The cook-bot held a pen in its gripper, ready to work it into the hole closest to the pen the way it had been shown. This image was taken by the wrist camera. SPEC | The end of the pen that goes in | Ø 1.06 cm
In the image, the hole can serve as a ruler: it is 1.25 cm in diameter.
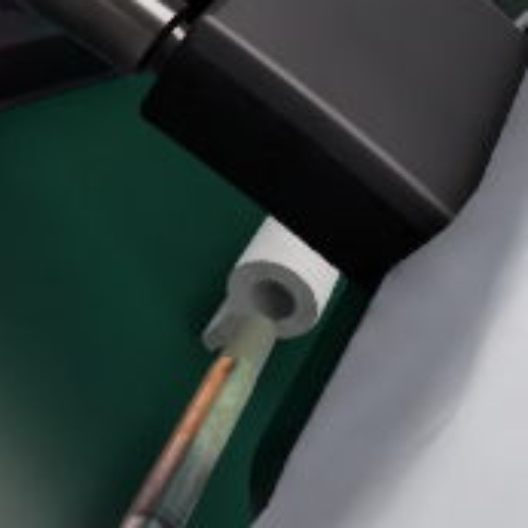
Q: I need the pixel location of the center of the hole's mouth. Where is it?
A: [272, 300]

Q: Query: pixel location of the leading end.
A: [258, 327]

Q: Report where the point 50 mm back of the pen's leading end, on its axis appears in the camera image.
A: [177, 478]

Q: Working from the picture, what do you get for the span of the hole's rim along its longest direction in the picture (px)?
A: 49 px

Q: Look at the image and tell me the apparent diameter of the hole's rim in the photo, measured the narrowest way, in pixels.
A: 35 px

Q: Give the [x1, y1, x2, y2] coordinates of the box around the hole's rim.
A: [249, 280, 295, 319]

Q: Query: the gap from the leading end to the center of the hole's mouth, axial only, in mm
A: 18.4 mm

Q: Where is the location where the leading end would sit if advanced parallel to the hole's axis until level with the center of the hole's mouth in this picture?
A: [283, 283]

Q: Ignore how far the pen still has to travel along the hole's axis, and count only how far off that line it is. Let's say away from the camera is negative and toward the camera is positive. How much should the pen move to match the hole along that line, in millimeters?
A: -7.2 mm

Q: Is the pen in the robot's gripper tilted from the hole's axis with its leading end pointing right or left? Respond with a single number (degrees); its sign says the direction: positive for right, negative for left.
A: -1

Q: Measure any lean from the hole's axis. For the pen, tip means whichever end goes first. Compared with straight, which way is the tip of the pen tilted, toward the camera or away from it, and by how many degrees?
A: Away from the camera, 3°

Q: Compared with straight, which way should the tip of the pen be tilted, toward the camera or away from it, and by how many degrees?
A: Toward the camera, 3°

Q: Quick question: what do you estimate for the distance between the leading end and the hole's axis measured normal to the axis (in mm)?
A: 7.2 mm
